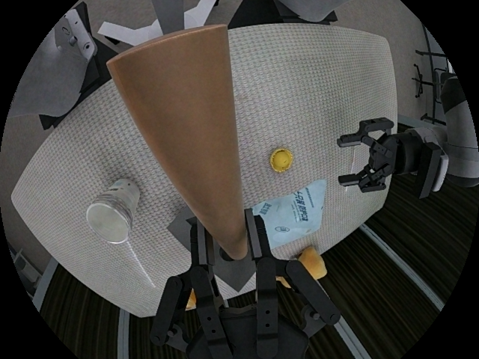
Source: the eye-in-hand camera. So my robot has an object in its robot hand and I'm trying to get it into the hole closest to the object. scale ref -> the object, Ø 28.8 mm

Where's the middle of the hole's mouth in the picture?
[229, 251]

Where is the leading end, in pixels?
[237, 250]

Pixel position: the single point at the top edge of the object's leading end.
[237, 240]

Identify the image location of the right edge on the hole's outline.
[239, 251]

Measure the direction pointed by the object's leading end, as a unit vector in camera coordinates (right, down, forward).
[0.06, 0.55, 0.83]

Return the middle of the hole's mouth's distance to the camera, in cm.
25.9 cm

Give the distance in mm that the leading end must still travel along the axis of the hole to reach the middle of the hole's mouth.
Unclear from nearly end-on: probably 0 to 20 mm. A side view would settle it.

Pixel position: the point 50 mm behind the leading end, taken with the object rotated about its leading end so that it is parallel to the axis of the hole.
[234, 243]

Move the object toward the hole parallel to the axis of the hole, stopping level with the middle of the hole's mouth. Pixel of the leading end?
[238, 251]
